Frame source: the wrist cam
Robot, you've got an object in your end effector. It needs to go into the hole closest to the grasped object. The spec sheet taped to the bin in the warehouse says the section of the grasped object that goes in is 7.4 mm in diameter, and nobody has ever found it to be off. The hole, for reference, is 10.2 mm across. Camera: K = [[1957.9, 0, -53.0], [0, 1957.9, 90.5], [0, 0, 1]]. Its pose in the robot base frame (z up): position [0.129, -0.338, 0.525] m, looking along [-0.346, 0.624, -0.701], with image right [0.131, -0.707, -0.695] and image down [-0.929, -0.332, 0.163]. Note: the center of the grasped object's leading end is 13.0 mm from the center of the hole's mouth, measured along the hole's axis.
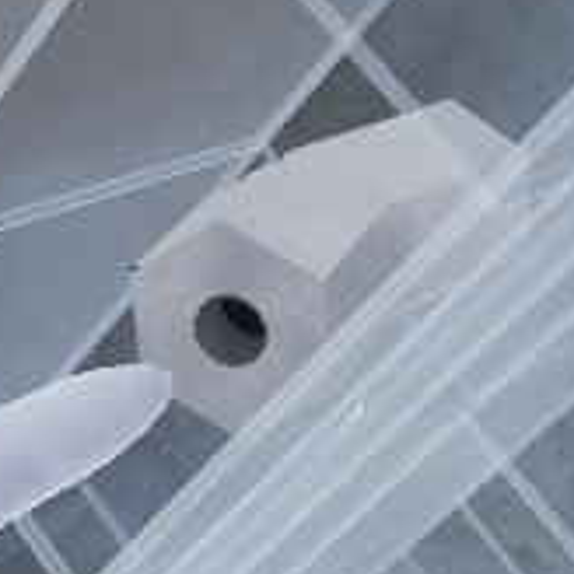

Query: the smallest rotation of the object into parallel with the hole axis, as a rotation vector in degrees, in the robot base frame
[0, -13, -4]
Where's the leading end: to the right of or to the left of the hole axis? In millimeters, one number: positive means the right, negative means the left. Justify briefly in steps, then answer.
Leading end at (162,380), hole at (230,331)
Gap along the axis ≈ 13.0 mm
Pushed straight in, it lands at (196,342)
Its miss has a component of 33.0 px to the left
Scale that way ≈ 7.37 px/mm
Offset = 33.0 / 7.37 = 4.5 mm
Final answer: -4.5
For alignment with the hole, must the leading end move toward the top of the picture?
yes
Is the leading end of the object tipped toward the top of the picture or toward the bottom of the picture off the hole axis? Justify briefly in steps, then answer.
Leading end at (162,380)
30 mm back along its center line: (81,422)
If it were straight, that would be at (69,481)
The difference has a component of 57.7 px toward the top of the picture
At about 8.0 px/mm, that's 57.7 / 8.0 = 7.2 mm
Its tail end leans asin(7.2 / 30) = 14° that way, so its leading end points toward the bottom of the picture
Final answer: down
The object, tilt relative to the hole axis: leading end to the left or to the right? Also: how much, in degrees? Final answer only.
left, 2 degrees
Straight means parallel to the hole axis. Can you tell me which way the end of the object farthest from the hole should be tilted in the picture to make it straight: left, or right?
Left
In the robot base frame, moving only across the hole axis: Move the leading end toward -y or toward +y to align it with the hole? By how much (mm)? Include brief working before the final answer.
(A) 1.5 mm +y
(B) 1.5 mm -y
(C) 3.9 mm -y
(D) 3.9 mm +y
Move to the right ≈ 4.5 mm, along [0.15, -0.94, -0.30]
Move toward the bottom of the picture ≈ -2.6 mm, along [-0.99, -0.14, -0.04]
y: 4.5 × -0.94 + -2.6 × -0.14 = -3.9 mm
Final answer: C
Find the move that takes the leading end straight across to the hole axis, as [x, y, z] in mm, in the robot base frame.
[3.2, -3.9, -1.2]
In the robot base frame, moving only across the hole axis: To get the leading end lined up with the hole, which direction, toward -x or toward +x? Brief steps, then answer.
Move to the right ≈ 4.5 mm, along [0.15, -0.94, -0.30]
Move toward the bottom of the picture ≈ -2.6 mm, along [-0.99, -0.14, -0.04]
x: 4.5 × 0.15 + -2.6 × -0.99 = 3.2 mm
Final answer: +x
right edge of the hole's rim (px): (267,338)
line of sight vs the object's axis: 20 degrees
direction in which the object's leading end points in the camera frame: [0.41, -0.02, 0.91]
